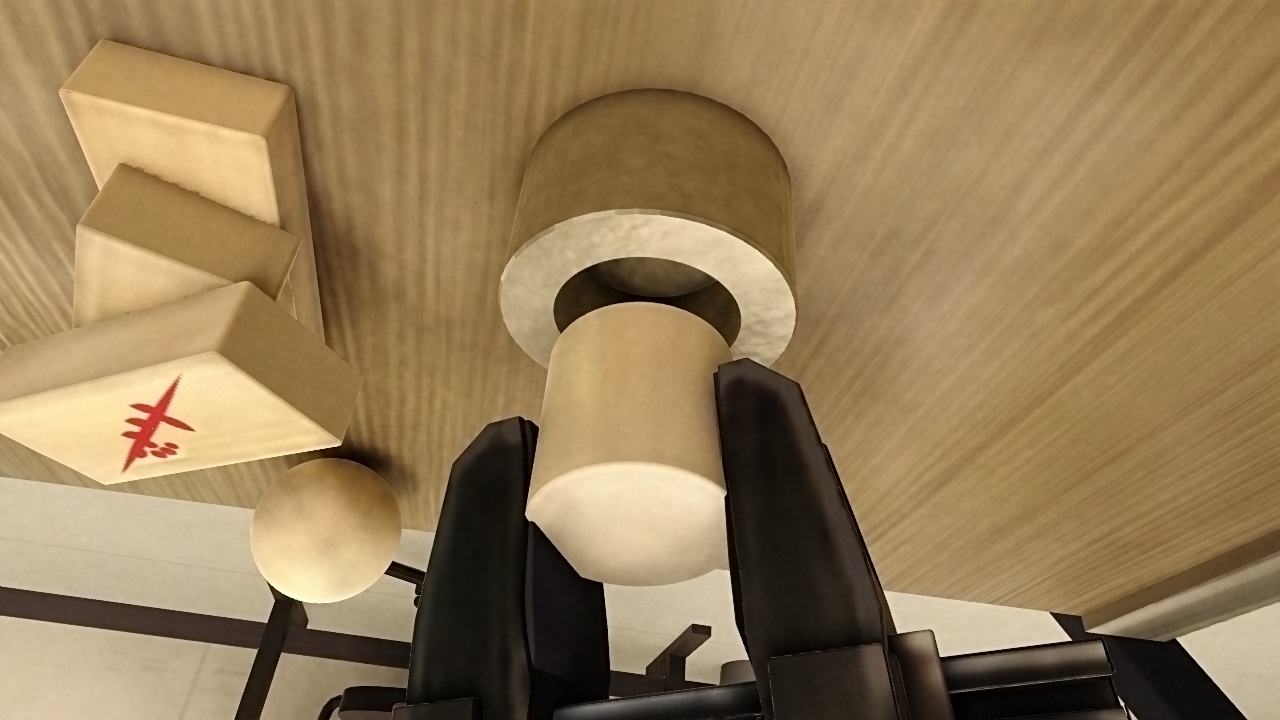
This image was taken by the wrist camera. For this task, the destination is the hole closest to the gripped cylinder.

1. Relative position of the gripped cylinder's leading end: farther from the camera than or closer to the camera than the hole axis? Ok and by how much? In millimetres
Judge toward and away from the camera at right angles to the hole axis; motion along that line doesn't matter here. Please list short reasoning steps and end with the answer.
Leading end at [641, 370], hole at [646, 321]
Gap along the axis ≈ 8.3 mm
Pushed straight in, it lands at [645, 329]
Its miss has a component of 8.1 px farther from the camera
Scale that way ≈ 3.75 px/mm
Offset = 8.1 / 3.75 = 2.2 mm
So: 2.2 mm farther
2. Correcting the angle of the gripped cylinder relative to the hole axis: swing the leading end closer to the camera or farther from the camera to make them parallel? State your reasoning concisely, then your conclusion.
If it were straight, the gripped cylinder would be seen about 56° from end-on
It's seen about 46° from end-on
Its rear end leans 56 - 46 = 10° closer to the camera, so its leading end points farther from the camera
So: Closer
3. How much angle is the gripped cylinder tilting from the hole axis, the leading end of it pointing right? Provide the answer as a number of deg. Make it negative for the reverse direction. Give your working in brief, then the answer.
Leading end at [641, 370]
20 mm back along its center line: [637, 472]
If it were straight, that would be at [632, 484]
The difference has a component of 4.1 px right
At about 7.04 px/mm, that's 4.1 / 7.04 = 0.6 mm
Its rear end leans asin(0.6 / 20) = 2° that way, so its leading end points left
So: -2
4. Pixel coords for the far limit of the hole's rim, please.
[642, 373]
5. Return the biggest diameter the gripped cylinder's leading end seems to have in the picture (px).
184
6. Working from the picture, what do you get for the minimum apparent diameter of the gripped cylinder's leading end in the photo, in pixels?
128
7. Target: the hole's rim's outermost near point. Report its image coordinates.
[652, 257]
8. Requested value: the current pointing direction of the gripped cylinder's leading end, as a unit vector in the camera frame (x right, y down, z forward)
[0.03, -0.71, 0.71]
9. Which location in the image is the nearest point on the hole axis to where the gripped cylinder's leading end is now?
[643, 362]
